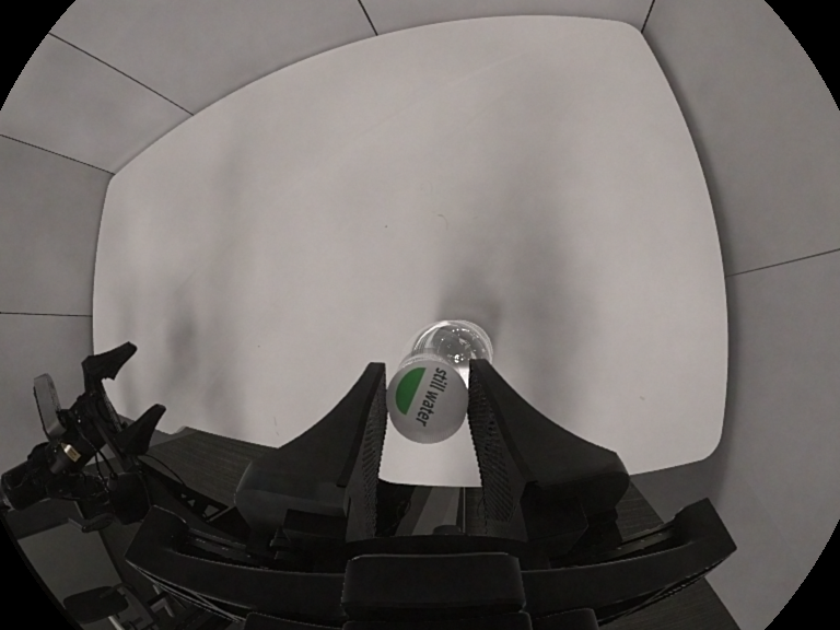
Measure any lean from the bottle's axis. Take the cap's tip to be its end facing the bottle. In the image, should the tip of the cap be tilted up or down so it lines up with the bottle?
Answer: up

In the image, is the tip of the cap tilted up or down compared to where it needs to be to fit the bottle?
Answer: down

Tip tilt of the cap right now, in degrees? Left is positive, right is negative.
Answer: +8.6°

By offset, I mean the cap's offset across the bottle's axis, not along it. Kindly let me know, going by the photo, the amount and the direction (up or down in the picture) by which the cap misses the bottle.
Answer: Down, 5 mm

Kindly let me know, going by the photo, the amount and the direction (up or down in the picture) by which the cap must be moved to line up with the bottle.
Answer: Up, 5 mm

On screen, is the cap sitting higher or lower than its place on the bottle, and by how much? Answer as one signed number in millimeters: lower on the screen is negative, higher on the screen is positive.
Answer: -5 mm

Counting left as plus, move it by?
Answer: 6 mm
